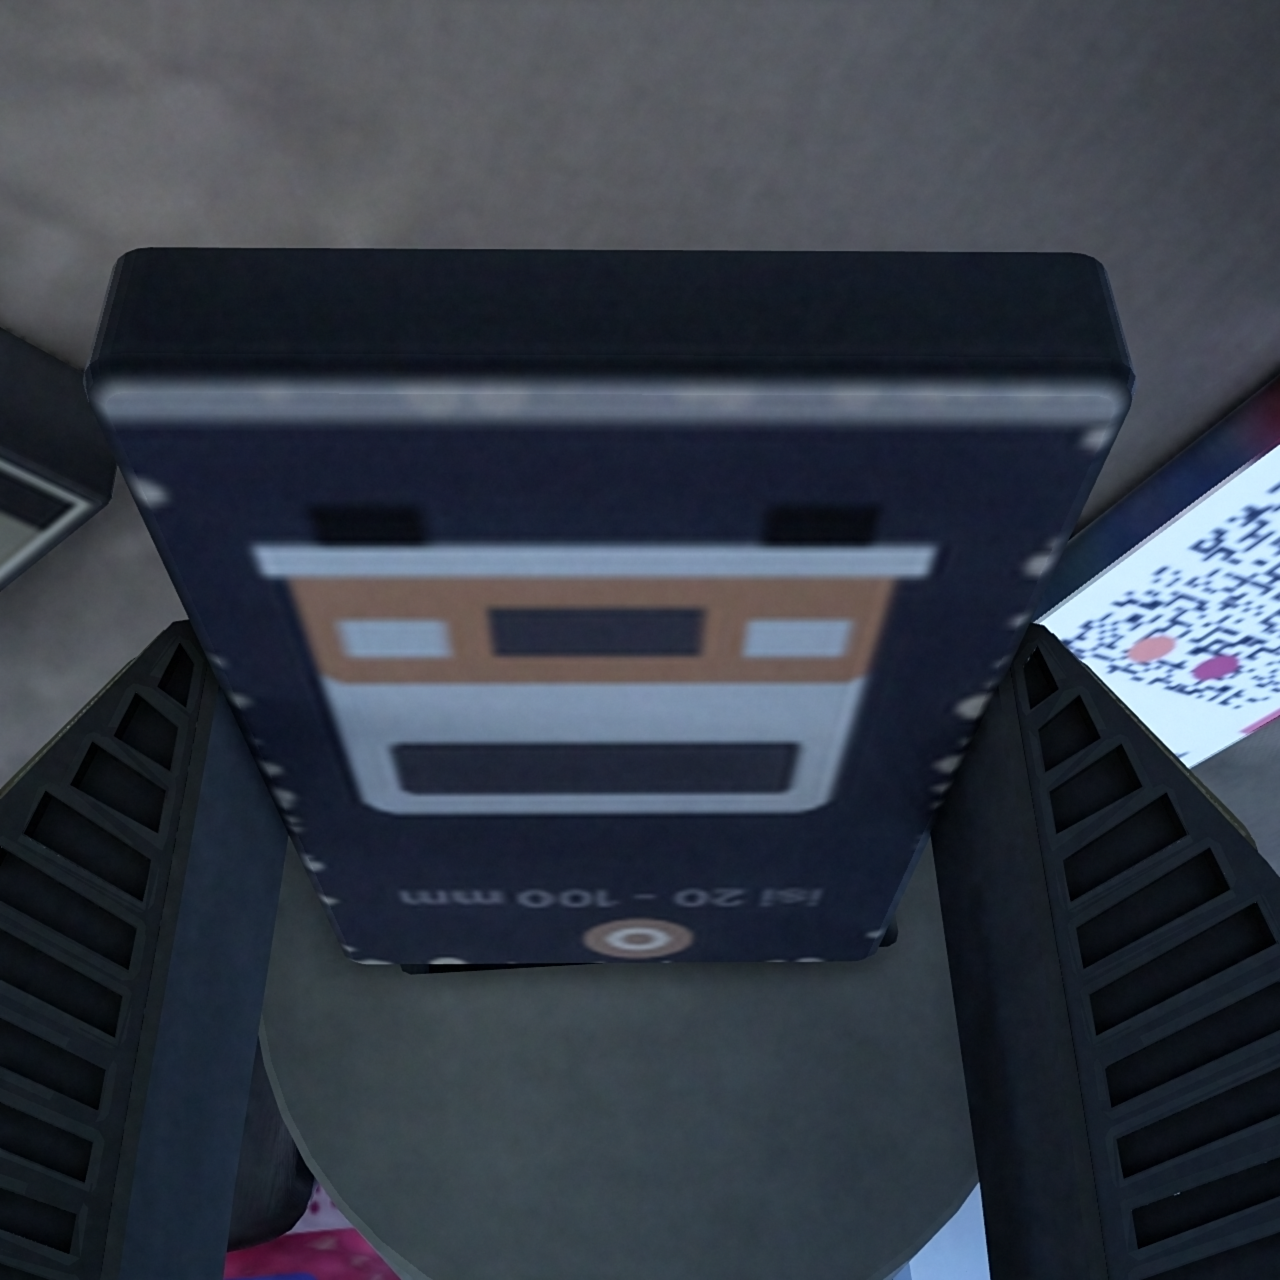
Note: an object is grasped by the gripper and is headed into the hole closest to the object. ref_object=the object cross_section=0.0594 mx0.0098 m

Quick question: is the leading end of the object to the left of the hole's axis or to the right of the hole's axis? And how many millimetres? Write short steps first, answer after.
Leading end at (611, 925), hole at (647, 915)
Gap along the axis ≈ 12.8 mm
Pushed straight in, it lands at (613, 964)
Its miss has a component of 35.4 px left
Scale that way ≈ 8.15 px/mm
Offset = 35.4 / 8.15 = 4.3 mm
Final answer: left, 4.3 mm
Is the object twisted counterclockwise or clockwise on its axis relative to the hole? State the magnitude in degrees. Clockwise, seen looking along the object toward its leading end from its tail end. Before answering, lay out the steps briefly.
Across its leading end, its midline runs from (352, 926) to (868, 924)
Matched to the hole, that would run from (351, 938) to (866, 912)
So it's rolled about 3° clockwise
Final answer: clockwise, 3 degrees
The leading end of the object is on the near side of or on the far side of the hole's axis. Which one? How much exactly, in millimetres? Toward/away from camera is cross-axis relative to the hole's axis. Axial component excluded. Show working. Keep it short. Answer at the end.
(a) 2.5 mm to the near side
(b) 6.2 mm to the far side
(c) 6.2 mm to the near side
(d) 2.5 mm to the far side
Leading end at (611, 925), hole at (647, 915)
Gap along the axis ≈ 12.8 mm
Pushed straight in, it lands at (613, 964)
Its miss has a component of 48.7 px to the near side
Scale that way ≈ 7.8 px/mm
Offset = 48.7 / 7.8 = 6.2 mm
Final answer: c
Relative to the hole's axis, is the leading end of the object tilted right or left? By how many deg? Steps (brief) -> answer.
Leading end at (611, 925)
50 mm back along its center line: (612, 707)
If it were straight, that would be at (601, 703)
The difference has a component of 10.6 px right
At about 11.97 px/mm, that's 10.6 / 11.97 = 0.9 mm
Its tail end leans asin(0.9 / 50) = 1° that way, so its leading end points left
Final answer: left, 1 degree
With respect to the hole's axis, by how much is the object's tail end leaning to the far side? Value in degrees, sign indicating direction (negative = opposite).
-1
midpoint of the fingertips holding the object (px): (611, 653)
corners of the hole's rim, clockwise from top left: (401, 885), (885, 858), (900, 945), (398, 975)
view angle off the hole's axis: 22 degrees
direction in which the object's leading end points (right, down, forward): [-0.02, 0.54, 0.84]
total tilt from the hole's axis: 1 degree
